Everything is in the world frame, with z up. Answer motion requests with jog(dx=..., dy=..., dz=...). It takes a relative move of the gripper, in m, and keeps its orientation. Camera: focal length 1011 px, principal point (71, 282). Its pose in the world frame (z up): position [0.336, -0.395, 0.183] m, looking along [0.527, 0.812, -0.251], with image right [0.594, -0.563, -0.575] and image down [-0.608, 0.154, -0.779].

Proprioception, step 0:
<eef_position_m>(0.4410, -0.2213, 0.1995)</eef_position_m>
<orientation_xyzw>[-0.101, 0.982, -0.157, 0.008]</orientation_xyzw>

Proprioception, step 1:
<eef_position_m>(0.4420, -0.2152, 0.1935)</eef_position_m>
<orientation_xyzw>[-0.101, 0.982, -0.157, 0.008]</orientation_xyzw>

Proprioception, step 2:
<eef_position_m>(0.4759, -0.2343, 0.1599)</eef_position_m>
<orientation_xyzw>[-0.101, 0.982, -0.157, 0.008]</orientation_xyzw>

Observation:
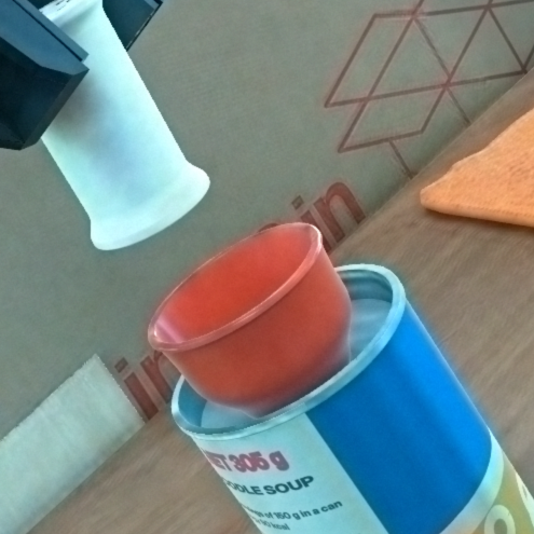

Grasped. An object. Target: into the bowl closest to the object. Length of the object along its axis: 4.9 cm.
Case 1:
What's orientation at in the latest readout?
[-0.101, 0.982, -0.157, 0.008]
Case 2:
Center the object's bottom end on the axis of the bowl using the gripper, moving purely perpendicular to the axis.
jog(dx=0.0080, dy=0.0009, dz=0.0000)
